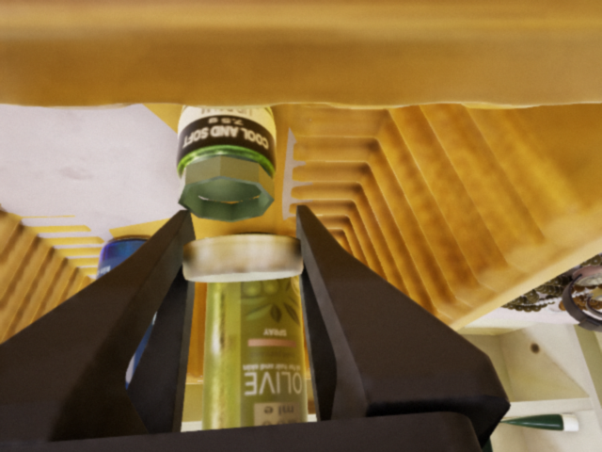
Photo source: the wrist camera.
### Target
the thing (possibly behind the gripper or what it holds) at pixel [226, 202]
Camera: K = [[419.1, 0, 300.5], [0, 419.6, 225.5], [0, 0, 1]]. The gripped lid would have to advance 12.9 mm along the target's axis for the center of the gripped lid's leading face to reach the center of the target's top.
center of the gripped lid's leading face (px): (243, 244)
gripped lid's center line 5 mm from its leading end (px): (244, 262)
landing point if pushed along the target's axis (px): (243, 203)
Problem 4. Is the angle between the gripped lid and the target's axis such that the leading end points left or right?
left
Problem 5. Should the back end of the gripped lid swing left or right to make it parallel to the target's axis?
left
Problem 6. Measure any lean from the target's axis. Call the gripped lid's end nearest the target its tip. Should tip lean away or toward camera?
away
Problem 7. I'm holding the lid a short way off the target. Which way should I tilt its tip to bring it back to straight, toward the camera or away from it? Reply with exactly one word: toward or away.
away
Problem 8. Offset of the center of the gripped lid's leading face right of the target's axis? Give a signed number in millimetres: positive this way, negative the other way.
5
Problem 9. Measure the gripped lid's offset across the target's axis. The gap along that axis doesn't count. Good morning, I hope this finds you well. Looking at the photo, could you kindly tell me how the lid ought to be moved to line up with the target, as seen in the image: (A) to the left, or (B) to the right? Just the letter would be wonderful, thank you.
A
